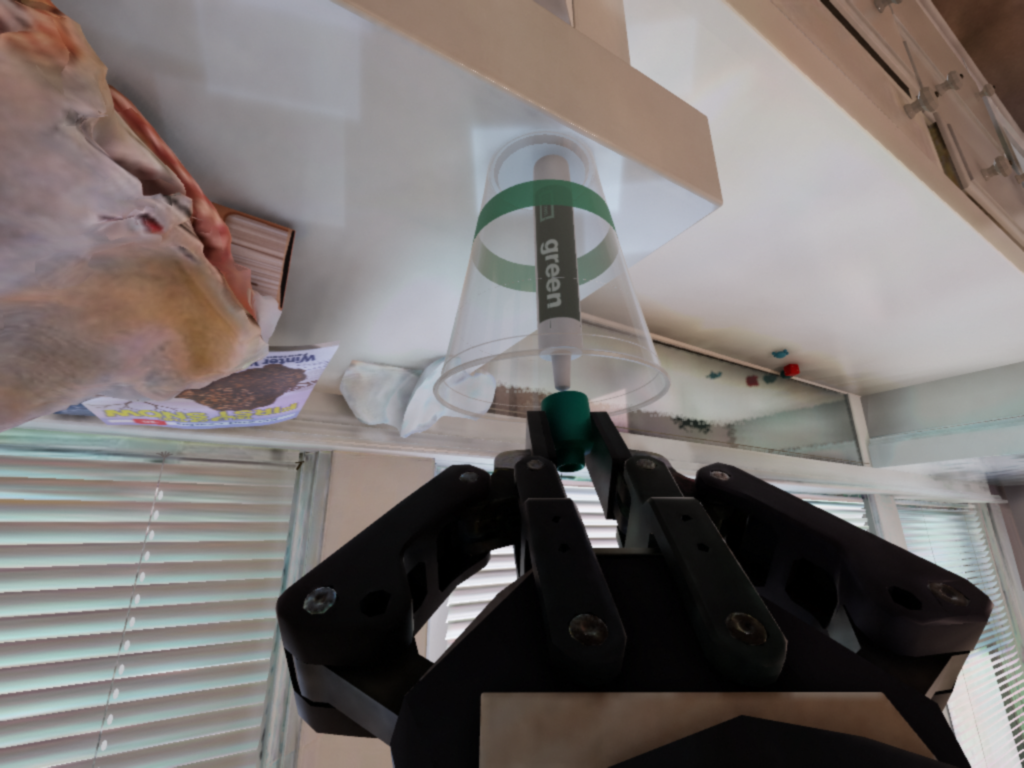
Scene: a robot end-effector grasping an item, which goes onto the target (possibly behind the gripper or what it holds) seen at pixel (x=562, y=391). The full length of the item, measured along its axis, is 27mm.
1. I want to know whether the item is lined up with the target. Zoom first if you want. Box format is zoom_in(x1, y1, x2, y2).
zoom_in(520, 340, 640, 460)
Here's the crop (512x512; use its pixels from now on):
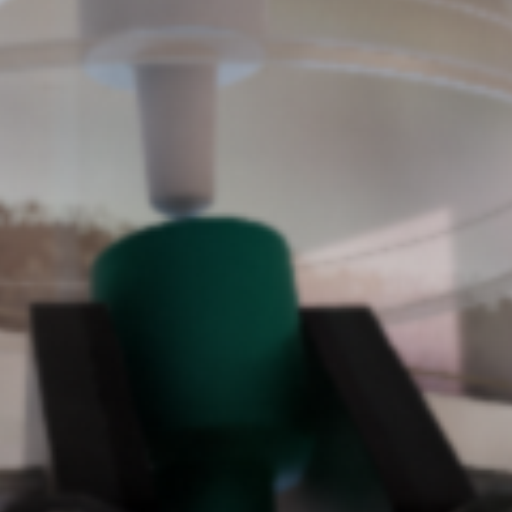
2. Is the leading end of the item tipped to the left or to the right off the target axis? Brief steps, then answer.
Leading end at (187, 259)
20 mm back along its center line: (206, 465)
If it were straight, that would be at (198, 480)
The difference has a component of 8.5 px to the right
At about 11.71 px/mm, that's 8.5 / 11.71 = 0.7 mm
Its back end leans asin(0.7 / 20) = 2° that way, so its leading end points to the left
Answer: left
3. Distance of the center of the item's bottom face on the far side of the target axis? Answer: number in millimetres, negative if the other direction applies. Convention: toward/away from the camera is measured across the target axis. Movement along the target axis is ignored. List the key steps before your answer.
Leading end at (187, 259), target at (182, 218)
Gap along the axis ≈ 4.0 mm
Pushed straight on, it lands at (185, 217)
Its miss has a component of 0.9 px nearer to the camera
Scale that way ≈ 3.27 px/mm
Offset = 0.9 / 3.27 = 0.3 mm
Answer: -0.3
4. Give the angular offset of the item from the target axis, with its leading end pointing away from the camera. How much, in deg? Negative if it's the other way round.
13
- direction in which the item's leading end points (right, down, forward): [-0.02, -0.86, 0.52]
